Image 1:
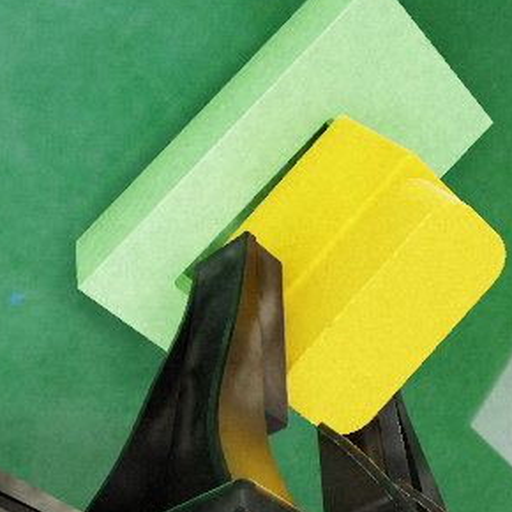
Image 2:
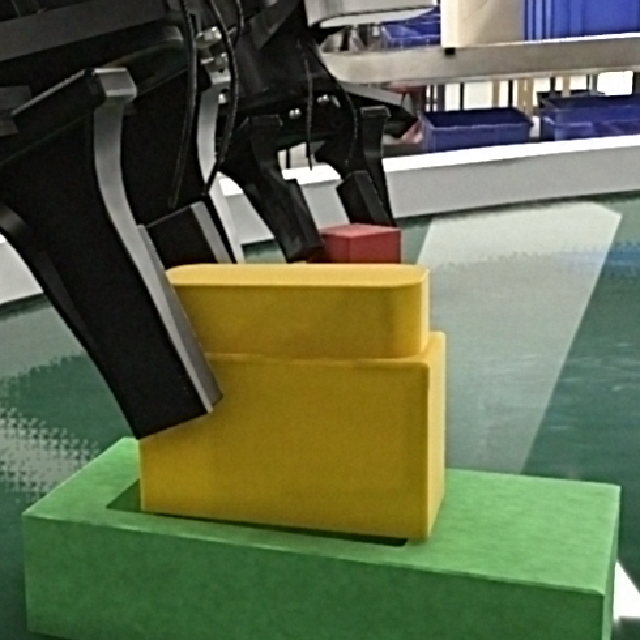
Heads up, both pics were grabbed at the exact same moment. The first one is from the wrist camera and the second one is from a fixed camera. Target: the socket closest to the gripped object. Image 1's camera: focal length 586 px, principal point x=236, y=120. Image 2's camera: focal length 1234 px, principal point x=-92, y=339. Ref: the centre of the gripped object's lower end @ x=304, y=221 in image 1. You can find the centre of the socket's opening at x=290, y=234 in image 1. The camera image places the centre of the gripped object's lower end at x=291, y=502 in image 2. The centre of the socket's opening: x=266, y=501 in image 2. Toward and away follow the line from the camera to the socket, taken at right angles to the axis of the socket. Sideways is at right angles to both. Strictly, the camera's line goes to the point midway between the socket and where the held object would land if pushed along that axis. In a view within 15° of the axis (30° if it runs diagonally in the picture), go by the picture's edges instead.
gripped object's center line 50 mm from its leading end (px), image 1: x=388, y=311
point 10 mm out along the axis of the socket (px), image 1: x=302, y=249
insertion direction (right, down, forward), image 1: [-0.28, -0.24, 0.93]
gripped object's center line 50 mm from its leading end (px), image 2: x=287, y=293
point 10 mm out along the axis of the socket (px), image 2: x=265, y=460
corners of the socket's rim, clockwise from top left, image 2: x=102, y=508, x=156, y=463, x=432, y=493, x=403, y=547
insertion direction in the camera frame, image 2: [0.07, 0.97, 0.21]
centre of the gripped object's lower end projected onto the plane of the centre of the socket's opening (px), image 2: x=291, y=504
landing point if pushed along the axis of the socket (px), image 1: x=304, y=221
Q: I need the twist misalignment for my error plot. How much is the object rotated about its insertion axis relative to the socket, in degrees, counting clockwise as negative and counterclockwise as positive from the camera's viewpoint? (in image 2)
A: 2°
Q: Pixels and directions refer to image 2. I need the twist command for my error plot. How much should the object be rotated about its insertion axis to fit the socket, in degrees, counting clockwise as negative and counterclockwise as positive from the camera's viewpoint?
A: -2°
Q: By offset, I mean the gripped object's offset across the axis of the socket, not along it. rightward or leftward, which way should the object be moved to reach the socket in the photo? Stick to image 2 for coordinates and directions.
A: leftward
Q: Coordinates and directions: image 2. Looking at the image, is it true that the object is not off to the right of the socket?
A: No
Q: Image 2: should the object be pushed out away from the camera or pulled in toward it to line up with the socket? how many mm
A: pushed out away from the camera, 1.7 mm
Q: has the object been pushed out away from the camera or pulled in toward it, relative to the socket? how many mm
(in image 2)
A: pulled in toward the camera, 1.7 mm
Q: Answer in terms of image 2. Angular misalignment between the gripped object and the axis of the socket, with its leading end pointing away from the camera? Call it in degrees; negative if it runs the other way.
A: 0
